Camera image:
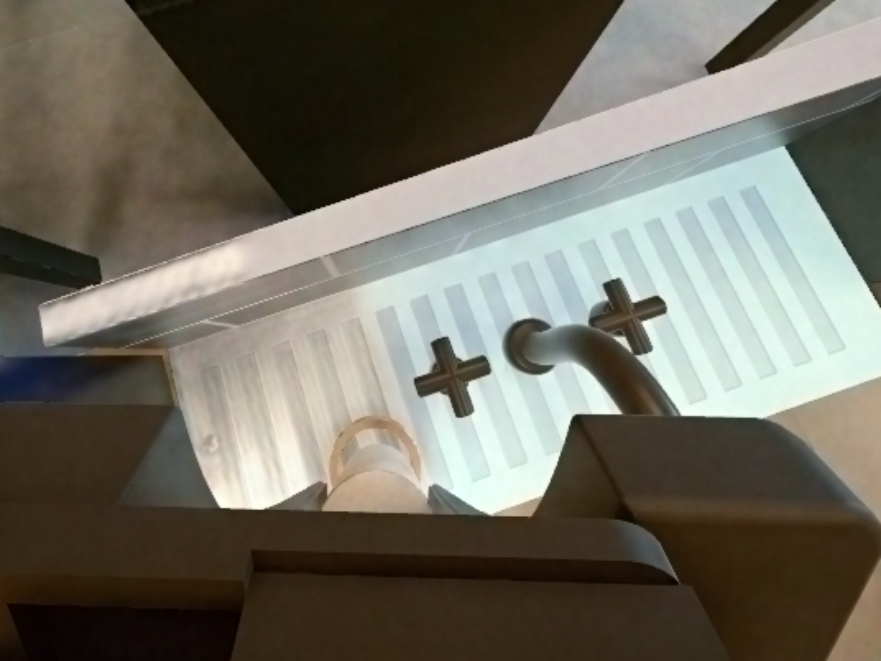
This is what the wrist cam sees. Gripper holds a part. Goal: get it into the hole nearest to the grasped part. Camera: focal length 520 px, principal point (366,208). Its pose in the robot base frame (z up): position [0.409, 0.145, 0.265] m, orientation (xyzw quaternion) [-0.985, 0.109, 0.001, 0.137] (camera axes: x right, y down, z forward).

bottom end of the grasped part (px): (378,484)
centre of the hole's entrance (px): (375,468)
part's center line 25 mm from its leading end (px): (378,494)
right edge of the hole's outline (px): (412,468)
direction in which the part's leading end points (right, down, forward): [0.02, 0.35, 0.94]
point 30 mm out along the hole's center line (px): (374,485)
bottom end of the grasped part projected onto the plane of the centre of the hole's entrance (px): (378,471)
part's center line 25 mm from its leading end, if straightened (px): (377,501)
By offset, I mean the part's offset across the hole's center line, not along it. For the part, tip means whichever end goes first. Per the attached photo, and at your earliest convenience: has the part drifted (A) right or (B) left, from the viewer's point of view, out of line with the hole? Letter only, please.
A
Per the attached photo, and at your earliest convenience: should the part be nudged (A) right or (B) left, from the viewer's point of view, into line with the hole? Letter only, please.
B
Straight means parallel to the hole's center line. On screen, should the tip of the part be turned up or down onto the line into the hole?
up
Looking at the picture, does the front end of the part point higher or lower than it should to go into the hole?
lower
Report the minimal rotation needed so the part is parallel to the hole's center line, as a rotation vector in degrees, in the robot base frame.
[5, -1, 0]
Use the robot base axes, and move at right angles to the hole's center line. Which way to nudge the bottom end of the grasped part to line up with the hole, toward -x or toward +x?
-x
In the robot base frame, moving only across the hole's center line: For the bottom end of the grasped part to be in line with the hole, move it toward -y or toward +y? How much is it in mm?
+y, 2 mm
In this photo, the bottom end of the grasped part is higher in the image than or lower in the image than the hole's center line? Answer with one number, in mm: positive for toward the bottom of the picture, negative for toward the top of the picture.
1
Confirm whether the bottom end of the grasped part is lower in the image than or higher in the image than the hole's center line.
lower
